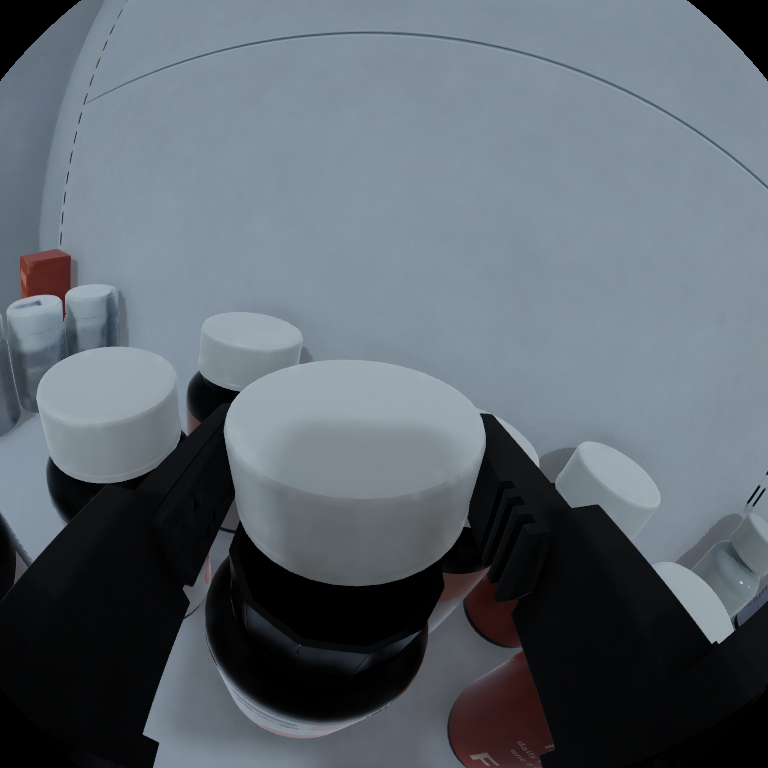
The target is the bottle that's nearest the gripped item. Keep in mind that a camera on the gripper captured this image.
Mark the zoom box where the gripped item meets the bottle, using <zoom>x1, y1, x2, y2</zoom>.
<zoom>130, 320, 510, 700</zoom>
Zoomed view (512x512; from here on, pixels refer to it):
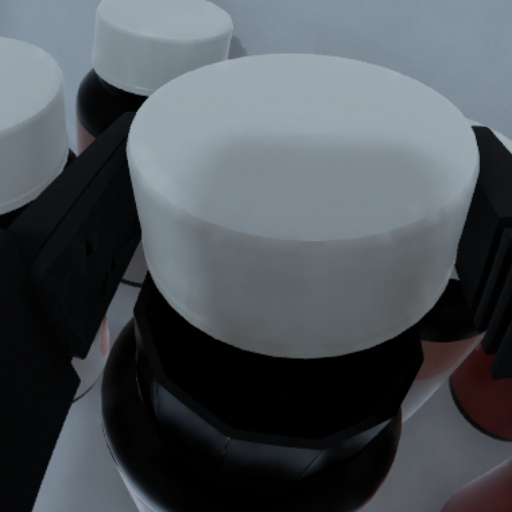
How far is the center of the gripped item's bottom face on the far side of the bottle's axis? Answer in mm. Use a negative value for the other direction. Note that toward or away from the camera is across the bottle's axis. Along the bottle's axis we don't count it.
12.9
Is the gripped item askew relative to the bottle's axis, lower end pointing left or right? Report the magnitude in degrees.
right, 11°
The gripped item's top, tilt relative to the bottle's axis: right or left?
left
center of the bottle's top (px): (285, 313)
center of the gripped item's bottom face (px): (300, 224)
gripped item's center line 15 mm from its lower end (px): (303, 142)
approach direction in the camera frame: [-0.27, 0.87, 0.41]
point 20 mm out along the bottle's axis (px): (319, 214)
